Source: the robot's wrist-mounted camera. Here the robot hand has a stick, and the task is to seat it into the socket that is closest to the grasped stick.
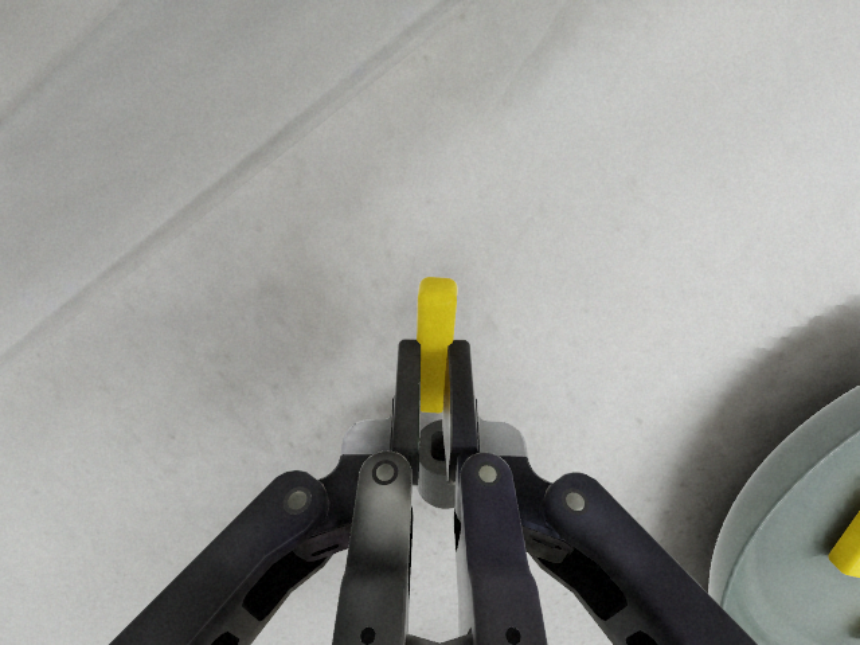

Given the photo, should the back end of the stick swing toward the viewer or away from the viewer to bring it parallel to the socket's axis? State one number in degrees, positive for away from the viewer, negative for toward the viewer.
1
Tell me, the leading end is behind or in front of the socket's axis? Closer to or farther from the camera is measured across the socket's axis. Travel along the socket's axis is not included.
In front
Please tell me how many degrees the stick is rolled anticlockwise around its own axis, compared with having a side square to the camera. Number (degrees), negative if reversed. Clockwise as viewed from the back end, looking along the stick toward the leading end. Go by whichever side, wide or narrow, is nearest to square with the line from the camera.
-1
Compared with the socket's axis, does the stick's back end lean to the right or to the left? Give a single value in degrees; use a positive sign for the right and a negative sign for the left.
1
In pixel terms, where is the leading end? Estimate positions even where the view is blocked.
(431, 403)
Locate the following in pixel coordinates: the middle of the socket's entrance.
(447, 445)
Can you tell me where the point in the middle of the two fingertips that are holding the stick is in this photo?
(433, 359)
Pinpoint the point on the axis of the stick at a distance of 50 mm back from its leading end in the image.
(437, 292)
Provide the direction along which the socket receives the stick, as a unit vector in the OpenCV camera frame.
[-0.01, 0.75, 0.66]
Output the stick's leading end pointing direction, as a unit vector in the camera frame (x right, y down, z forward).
[-0.03, 0.74, 0.67]
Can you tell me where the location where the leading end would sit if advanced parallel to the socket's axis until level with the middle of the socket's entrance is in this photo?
(430, 447)
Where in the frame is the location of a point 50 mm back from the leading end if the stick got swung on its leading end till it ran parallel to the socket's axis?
(433, 290)
